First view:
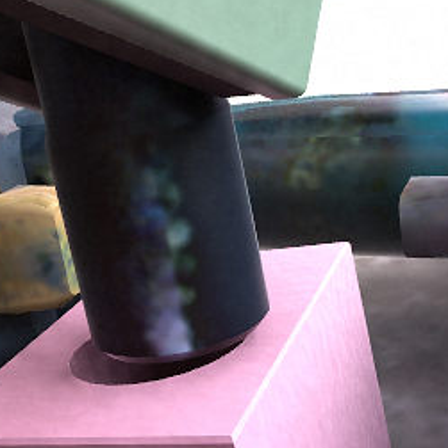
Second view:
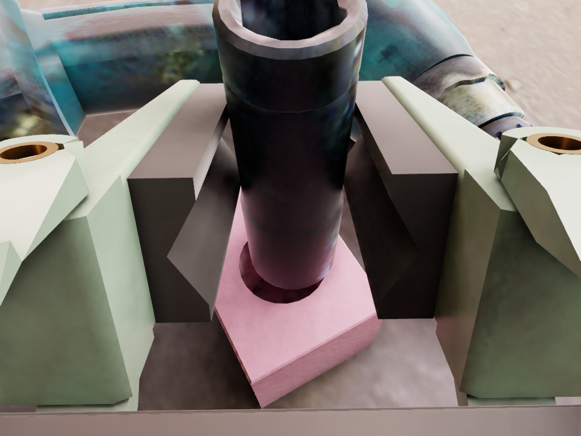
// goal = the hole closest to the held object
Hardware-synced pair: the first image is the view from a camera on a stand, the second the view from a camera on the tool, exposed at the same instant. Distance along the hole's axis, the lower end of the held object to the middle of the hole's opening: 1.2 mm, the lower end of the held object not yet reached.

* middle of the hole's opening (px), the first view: (158, 342)
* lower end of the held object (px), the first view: (182, 330)
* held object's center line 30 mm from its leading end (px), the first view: (132, 105)
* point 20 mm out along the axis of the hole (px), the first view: (122, 198)
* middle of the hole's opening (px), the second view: (282, 261)
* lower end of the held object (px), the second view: (292, 252)
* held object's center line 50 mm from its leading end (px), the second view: (291, 126)
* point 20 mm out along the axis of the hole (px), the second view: (280, 225)
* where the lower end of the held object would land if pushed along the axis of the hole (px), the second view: (292, 254)
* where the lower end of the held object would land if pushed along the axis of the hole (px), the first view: (184, 339)

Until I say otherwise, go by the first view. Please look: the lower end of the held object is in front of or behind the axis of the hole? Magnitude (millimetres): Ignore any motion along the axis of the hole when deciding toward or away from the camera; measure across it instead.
in front, 1 mm

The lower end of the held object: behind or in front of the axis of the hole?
in front

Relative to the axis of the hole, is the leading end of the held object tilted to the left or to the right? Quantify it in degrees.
left, 1°

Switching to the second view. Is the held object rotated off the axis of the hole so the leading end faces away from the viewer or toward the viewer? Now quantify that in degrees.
toward, 1°

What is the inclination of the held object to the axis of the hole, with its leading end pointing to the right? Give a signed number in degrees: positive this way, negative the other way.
-1
